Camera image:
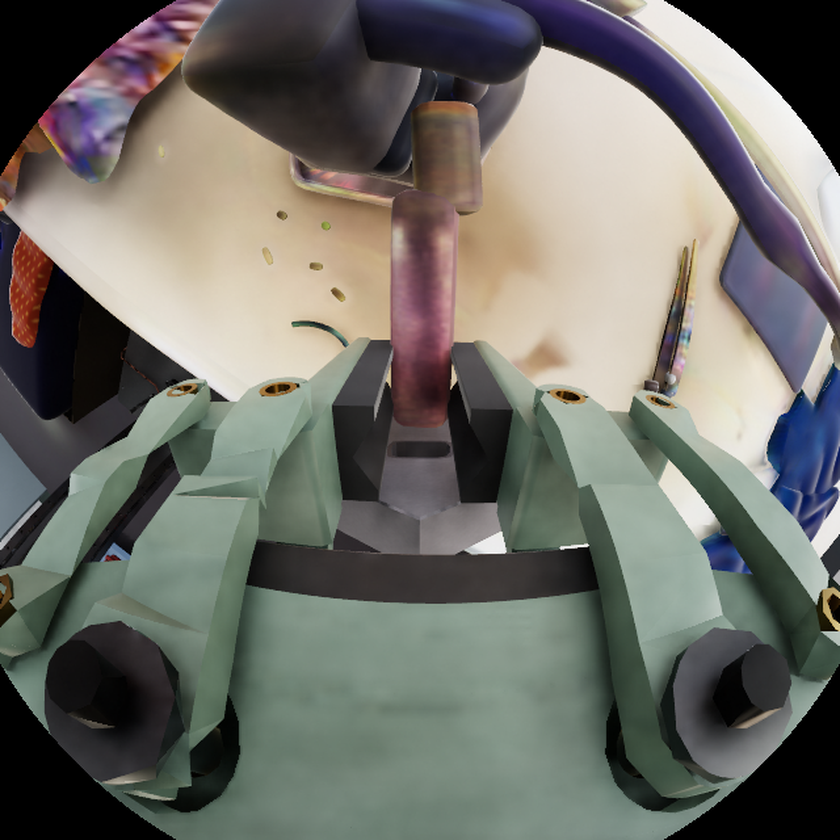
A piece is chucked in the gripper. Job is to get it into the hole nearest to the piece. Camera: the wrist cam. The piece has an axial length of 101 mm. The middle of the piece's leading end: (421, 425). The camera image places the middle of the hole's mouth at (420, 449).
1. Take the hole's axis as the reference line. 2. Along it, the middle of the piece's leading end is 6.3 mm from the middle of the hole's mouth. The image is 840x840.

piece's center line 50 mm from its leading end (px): (424, 266)
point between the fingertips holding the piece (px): (421, 375)
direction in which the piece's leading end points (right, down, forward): [-0.01, 0.89, 0.46]
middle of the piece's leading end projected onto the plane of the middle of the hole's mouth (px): (421, 441)
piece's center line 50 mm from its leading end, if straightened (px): (422, 266)

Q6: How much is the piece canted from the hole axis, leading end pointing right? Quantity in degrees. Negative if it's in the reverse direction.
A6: -0.4

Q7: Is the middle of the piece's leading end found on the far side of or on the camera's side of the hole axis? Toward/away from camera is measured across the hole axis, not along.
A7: far side

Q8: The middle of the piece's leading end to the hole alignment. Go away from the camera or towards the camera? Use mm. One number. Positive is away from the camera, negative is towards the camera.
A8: -4.9

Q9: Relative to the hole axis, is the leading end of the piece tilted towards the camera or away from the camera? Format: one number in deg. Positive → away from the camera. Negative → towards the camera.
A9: 0.3

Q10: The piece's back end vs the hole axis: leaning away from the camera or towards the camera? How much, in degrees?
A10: towards, 0.3°
